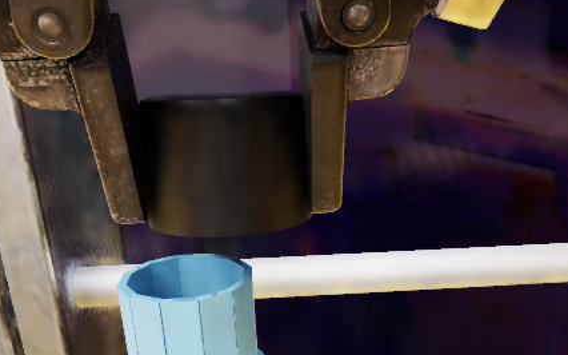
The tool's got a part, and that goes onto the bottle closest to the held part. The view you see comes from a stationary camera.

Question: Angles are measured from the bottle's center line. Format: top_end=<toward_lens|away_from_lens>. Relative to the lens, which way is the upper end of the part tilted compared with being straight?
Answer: top_end=away_from_lens
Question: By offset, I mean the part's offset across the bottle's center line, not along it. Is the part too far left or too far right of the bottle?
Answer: right
